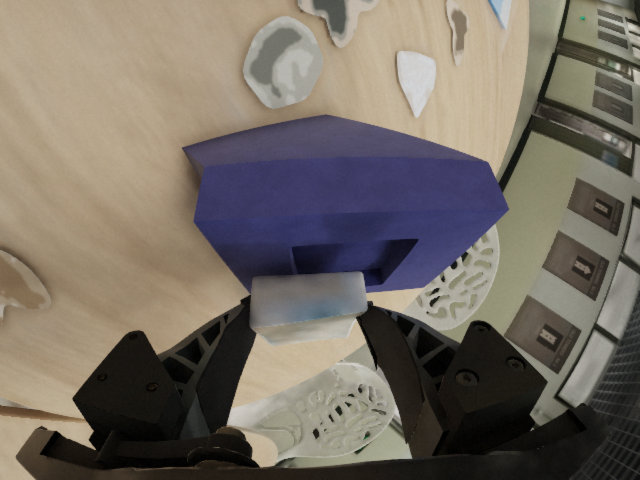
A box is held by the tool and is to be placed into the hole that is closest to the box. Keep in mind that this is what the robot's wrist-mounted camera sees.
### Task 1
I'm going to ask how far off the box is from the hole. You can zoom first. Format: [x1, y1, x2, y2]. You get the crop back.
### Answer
[210, 110, 550, 450]
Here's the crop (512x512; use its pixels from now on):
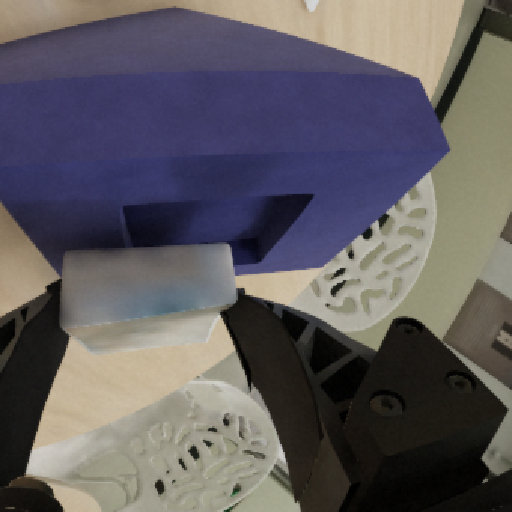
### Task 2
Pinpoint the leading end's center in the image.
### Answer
[148, 280]
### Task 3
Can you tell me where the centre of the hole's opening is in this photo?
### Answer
[206, 241]
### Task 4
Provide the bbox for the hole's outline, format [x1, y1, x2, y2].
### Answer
[115, 193, 316, 272]
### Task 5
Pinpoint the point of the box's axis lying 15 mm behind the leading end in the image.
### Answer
[149, 320]
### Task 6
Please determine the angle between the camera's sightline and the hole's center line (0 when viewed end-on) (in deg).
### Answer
71
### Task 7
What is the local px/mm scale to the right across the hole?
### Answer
3.0
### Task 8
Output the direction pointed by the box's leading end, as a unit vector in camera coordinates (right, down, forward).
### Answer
[-0.05, -0.85, 0.52]
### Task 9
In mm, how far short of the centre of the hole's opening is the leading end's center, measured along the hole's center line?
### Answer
7.4 mm
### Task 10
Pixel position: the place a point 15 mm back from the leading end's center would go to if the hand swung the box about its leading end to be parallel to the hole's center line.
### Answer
[150, 320]
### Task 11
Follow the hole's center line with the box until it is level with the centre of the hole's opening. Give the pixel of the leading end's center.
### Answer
[147, 261]
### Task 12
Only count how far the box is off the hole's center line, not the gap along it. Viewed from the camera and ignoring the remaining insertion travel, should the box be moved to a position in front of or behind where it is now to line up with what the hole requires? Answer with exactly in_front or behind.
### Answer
in_front
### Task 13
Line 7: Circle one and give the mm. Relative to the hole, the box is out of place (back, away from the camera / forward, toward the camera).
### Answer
Back, away from the camera, 16.8 mm
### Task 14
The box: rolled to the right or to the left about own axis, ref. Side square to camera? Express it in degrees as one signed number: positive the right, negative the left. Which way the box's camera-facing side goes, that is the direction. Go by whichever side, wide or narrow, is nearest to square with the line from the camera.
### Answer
-1
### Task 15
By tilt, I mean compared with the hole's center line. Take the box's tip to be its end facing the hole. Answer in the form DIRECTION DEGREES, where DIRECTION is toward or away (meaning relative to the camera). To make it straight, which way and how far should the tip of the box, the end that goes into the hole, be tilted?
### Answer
toward 6
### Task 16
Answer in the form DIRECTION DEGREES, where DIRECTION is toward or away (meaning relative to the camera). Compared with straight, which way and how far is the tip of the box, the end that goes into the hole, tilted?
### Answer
away 6
